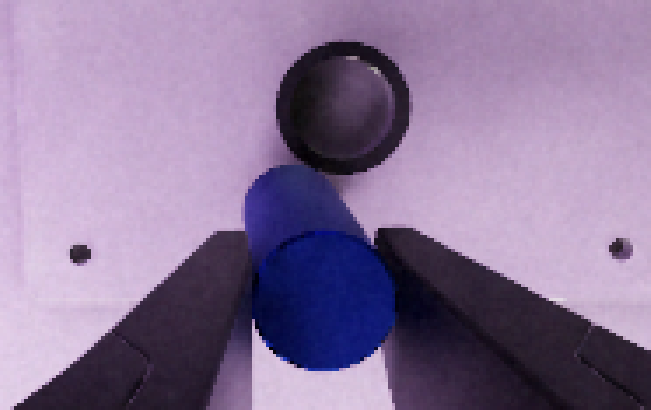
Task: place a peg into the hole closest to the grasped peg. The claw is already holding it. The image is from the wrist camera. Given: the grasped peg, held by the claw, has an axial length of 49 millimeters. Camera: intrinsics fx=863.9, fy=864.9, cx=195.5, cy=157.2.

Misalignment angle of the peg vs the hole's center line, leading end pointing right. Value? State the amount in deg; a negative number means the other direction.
-2
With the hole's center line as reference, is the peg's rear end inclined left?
no
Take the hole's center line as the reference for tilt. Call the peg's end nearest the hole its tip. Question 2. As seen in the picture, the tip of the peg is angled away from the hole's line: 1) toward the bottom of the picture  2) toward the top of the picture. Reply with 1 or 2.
2
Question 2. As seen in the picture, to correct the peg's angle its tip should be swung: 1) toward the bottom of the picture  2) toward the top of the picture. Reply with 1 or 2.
1
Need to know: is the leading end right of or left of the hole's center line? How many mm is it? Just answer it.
left, 8.5 mm
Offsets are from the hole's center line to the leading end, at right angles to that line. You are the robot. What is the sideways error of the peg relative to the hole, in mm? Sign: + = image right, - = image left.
-8.5 mm
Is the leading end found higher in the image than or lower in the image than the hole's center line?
lower
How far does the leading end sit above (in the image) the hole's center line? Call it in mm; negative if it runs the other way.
-16.9
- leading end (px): (291, 211)
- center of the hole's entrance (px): (343, 108)
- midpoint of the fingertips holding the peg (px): (299, 269)
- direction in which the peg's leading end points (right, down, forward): [0.04, -0.14, 0.99]
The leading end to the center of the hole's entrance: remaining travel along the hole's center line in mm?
Can't tell exactly from nearly end-on: roughly 0 to 14 mm. A side view would settle it.
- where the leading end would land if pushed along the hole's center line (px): (290, 209)
